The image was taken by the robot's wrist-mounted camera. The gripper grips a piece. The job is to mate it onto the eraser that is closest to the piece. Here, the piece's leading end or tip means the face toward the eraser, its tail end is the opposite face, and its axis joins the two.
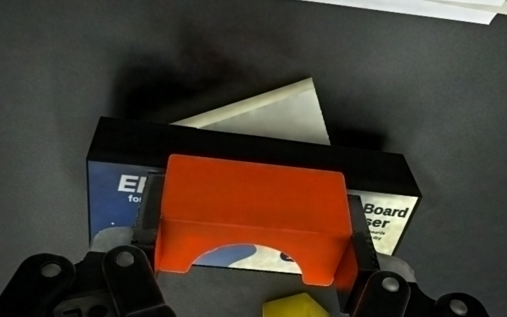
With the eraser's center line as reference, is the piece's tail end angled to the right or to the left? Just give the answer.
left
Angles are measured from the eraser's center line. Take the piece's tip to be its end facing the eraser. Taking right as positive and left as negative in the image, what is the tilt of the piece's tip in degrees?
3.3°
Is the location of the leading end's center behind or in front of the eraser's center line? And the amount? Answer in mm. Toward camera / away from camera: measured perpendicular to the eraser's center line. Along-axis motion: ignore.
in front, 23.6 mm
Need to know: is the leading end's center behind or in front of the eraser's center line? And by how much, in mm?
in front, 23.6 mm
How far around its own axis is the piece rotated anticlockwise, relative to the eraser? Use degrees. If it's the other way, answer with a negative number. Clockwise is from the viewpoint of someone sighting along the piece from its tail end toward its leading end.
1.7
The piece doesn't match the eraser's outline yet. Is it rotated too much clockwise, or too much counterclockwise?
It's rotated too much counterclockwise.
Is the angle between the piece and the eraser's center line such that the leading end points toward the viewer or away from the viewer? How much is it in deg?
toward, 6.8°
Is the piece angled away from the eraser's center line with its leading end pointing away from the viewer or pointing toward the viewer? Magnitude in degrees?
toward, 6.8°
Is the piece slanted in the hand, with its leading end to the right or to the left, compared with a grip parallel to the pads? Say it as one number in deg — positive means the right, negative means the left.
0.1
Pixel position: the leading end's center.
(252, 190)
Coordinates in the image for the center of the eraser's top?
(252, 228)
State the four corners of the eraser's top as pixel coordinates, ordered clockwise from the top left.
(86, 158), (427, 195), (384, 284), (90, 259)
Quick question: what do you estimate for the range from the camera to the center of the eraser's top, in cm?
21.6 cm
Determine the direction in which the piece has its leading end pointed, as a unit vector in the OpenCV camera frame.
[0.02, -0.74, 0.67]
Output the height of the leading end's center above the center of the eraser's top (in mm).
5.4 mm
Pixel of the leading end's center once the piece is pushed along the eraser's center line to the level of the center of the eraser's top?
(251, 181)
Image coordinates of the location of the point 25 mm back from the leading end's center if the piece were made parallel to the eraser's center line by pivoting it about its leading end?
(255, 238)
